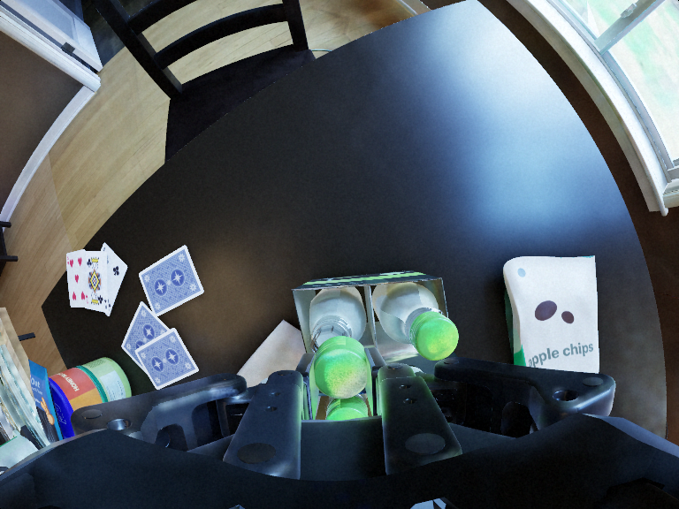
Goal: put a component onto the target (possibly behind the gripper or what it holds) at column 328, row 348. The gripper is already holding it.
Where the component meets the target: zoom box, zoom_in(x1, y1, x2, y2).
zoom_in(320, 310, 420, 410)
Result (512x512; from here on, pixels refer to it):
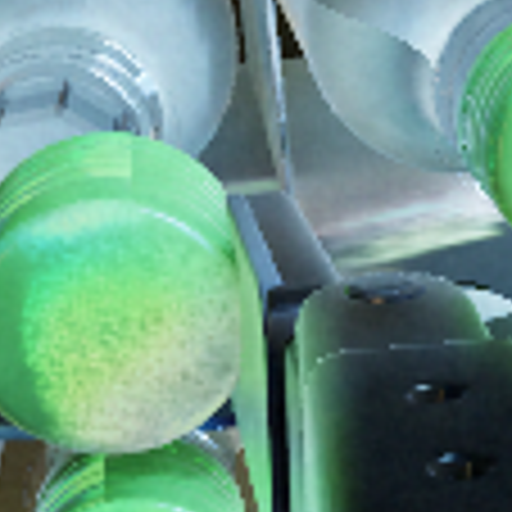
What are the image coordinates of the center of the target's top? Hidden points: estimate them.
[44, 196]
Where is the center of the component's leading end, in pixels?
[109, 256]
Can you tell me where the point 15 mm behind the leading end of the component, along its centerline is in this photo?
[106, 322]
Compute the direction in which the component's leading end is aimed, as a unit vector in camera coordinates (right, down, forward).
[0.02, -0.04, 1.00]
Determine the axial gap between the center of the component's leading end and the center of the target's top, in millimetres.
15.9 mm
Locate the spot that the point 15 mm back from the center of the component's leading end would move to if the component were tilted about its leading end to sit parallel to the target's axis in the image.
[103, 314]
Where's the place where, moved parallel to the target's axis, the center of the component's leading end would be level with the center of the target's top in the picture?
[113, 206]
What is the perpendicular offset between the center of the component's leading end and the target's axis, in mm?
7.4 mm
